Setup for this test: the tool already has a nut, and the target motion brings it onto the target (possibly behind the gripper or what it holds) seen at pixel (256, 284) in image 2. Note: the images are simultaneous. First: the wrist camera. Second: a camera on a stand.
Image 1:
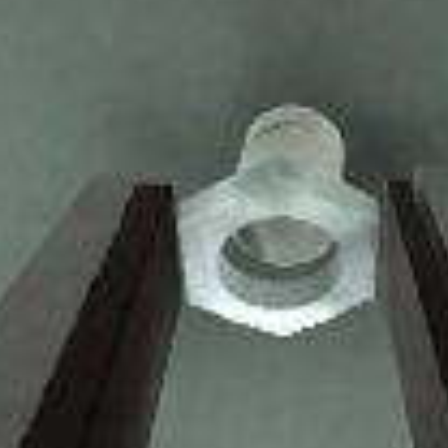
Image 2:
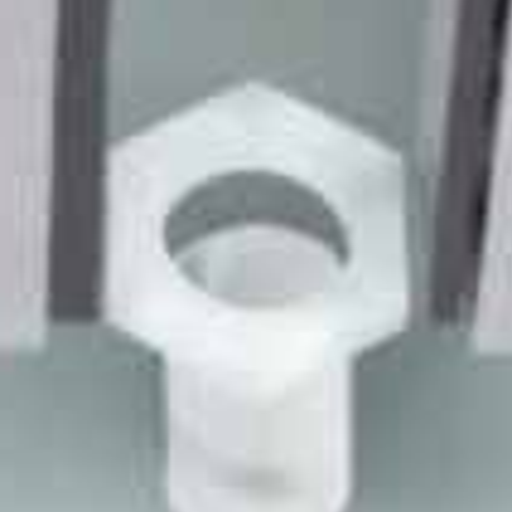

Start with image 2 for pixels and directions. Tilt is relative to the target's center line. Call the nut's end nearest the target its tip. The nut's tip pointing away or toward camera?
away
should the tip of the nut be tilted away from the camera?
no
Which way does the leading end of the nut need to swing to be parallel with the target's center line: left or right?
Right
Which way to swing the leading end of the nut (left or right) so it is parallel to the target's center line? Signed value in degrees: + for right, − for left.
5
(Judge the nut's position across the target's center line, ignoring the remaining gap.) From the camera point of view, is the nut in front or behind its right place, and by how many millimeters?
In front, 0.6 mm
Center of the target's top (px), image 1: (283,217)
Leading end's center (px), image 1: (279,238)
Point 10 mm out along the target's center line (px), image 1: (275,267)
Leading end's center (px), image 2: (254,254)
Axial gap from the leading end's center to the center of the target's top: 3.2 mm
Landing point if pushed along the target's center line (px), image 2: (254,292)
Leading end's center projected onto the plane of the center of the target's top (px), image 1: (282,223)
